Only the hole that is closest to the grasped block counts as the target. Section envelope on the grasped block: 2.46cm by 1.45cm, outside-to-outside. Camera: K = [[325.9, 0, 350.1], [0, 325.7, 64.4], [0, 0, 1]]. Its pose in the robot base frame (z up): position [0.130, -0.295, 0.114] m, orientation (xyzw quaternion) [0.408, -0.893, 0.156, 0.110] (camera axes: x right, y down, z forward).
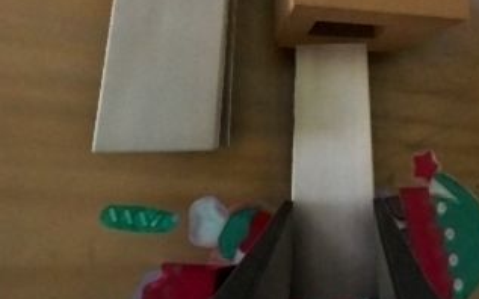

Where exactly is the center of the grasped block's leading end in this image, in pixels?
(331, 50)
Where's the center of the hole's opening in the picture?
(348, 30)
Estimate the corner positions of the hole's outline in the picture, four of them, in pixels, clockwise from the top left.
(316, 20), (392, 26), (374, 38), (306, 34)
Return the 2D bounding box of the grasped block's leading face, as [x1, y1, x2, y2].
[295, 42, 366, 58]
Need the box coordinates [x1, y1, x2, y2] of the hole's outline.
[306, 20, 392, 38]
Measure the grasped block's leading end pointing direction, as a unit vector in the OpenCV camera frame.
[-0.03, -0.94, 0.34]
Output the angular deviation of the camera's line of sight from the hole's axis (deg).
73.2°
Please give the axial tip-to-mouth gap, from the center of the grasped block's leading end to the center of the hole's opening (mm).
5 mm
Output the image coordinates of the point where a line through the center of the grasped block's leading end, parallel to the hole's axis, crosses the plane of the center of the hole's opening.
(331, 37)
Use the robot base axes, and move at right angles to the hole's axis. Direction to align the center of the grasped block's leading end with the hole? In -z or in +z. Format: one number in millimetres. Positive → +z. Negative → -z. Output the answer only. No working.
10
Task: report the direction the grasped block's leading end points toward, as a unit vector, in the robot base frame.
[0.71, -0.68, -0.15]
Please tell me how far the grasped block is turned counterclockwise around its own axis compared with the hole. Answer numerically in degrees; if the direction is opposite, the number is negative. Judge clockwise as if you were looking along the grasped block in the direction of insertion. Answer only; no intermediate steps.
17.2
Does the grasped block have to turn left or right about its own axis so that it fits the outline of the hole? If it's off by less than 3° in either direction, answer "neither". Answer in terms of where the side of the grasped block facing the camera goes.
right
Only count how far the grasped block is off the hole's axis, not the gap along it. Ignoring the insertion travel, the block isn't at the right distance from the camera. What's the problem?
It's too far from the camera.
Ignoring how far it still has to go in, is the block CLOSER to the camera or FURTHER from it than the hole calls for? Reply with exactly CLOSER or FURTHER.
FURTHER
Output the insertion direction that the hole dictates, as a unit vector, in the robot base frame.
[0.76, -0.65, 0.00]
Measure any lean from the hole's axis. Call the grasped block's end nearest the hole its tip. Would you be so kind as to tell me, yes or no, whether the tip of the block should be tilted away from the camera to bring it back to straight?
No
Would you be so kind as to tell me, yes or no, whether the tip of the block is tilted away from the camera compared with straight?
Yes
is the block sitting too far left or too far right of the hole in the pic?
too far left
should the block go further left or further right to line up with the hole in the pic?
further right
